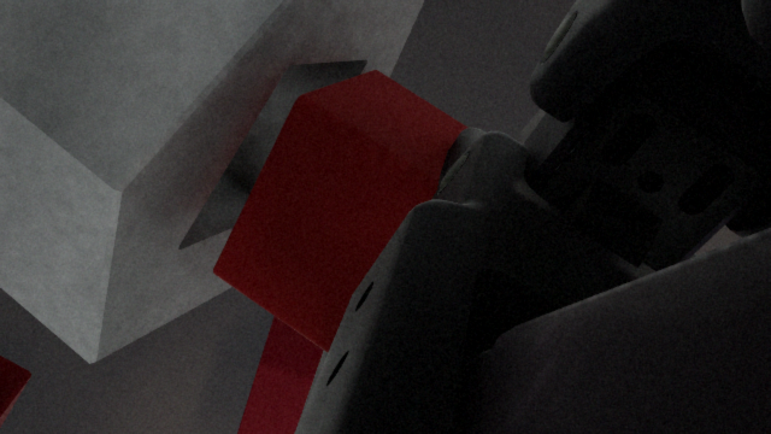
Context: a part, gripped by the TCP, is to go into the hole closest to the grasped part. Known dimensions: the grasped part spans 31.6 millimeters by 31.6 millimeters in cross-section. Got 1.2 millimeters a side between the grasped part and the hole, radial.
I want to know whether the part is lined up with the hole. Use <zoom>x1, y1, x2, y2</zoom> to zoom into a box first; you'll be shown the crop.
<zoom>90, 0, 480, 390</zoom>
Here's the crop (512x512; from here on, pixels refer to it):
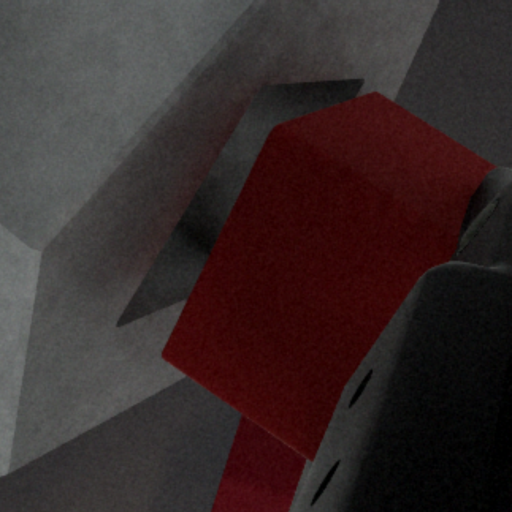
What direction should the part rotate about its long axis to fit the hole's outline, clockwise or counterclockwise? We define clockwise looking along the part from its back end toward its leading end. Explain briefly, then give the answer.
Across its leading end, its midline runs from (220, 320) to (330, 104)
Matched to the hole, that would run from (216, 323) to (334, 103)
So it's rolled about 5° counterclockwise
Answer: clockwise
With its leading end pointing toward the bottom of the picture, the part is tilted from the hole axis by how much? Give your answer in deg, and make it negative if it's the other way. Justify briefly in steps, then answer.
Leading end at (273, 217)
10 mm back along its center line: (341, 262)
If it were straight, that would be at (338, 267)
The difference has a component of 6.5 px toward the top of the picture
At about 8.42 px/mm, that's 6.5 / 8.42 = 0.8 mm
Its back end leans asin(0.8 / 10) = 5° that way, so its leading end points toward the bottom of the picture
Answer: 5
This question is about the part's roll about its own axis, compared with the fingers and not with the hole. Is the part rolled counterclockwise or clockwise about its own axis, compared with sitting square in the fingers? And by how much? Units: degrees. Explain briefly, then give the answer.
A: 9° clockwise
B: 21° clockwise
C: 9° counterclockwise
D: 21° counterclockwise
Across its leading end, its midline runs from (220, 320) to (330, 104)
Square in the fingers, that would run from (212, 325) to (338, 103)
So it's rolled about 9° counterclockwise
Answer: C
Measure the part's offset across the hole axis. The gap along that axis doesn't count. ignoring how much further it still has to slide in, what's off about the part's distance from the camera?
it's too close
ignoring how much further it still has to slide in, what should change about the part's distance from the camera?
make it farther
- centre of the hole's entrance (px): (248, 195)
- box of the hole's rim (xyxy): [112, 78, 367, 329]
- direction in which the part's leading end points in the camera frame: [-0.83, -0.54, 0.15]
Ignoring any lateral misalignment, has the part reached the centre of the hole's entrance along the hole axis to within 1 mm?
no
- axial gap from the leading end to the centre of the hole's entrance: 5.2 mm
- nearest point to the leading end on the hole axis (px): (281, 220)
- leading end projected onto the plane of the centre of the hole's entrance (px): (239, 191)
